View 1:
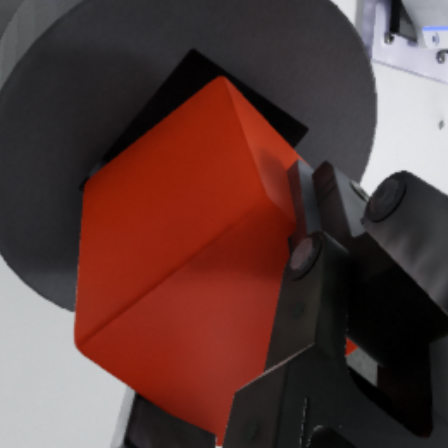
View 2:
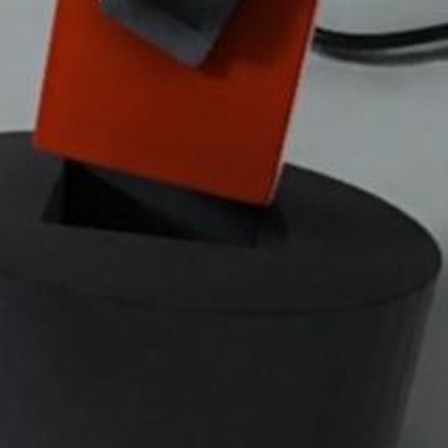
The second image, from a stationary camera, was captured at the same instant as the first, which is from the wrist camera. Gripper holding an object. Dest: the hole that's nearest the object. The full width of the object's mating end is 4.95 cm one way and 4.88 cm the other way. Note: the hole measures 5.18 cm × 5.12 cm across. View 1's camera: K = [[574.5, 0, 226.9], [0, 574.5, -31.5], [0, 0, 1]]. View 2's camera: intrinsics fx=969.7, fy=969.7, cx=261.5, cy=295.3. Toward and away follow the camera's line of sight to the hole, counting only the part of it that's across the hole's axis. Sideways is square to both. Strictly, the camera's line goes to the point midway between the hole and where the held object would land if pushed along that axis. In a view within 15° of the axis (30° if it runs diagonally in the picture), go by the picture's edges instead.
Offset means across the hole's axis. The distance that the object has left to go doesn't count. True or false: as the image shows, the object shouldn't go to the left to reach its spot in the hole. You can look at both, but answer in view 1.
True
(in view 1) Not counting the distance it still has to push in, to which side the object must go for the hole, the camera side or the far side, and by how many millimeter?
To the camera side, 2.0 mm.
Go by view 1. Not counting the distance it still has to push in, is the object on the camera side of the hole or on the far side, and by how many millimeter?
On the far side, 2.0 mm.
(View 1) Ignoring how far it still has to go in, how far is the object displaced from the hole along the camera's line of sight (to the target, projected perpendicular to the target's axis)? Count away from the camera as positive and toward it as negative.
+2.0 mm
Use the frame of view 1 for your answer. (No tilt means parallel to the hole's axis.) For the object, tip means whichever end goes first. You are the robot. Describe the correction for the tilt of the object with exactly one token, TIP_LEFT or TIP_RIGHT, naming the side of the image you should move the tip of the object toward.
TIP_LEFT
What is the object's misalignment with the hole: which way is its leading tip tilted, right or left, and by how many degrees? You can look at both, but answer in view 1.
Right, 8 degrees
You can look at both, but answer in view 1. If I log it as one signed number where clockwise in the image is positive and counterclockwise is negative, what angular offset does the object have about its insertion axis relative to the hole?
10°
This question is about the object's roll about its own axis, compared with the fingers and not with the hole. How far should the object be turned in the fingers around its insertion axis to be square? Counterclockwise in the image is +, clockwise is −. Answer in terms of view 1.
11°
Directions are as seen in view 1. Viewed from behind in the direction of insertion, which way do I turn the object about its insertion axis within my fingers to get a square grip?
Anticlockwise
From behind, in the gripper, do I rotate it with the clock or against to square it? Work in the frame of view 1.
against
